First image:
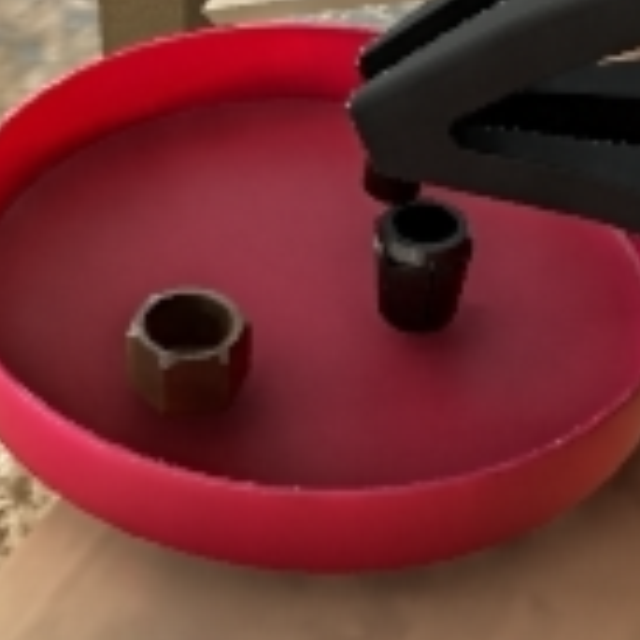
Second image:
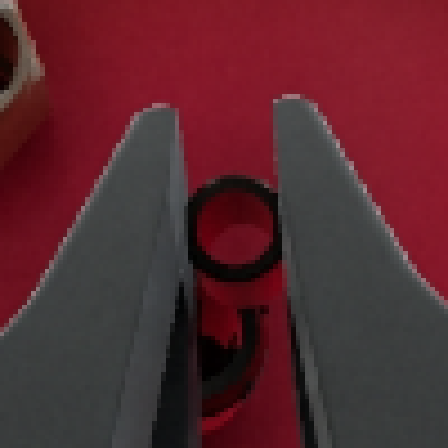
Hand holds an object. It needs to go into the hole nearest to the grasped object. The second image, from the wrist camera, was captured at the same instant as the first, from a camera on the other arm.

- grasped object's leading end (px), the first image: (390, 185)
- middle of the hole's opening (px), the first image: (425, 223)
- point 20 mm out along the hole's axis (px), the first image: (436, 118)
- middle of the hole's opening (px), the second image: (188, 330)
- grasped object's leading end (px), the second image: (243, 258)
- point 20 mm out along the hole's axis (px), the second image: (186, 264)
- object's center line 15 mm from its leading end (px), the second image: (235, 227)
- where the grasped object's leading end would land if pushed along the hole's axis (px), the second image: (242, 266)
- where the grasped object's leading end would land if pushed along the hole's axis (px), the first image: (389, 197)

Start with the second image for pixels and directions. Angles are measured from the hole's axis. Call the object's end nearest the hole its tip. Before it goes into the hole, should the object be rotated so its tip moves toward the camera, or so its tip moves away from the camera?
It should be rotated so its tip moves toward the camera.

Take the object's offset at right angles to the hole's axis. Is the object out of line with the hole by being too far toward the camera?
No

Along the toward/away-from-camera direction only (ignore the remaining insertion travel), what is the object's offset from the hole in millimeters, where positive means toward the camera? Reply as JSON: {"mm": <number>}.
{"mm": -6.7}

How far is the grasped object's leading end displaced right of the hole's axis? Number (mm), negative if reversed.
5.0
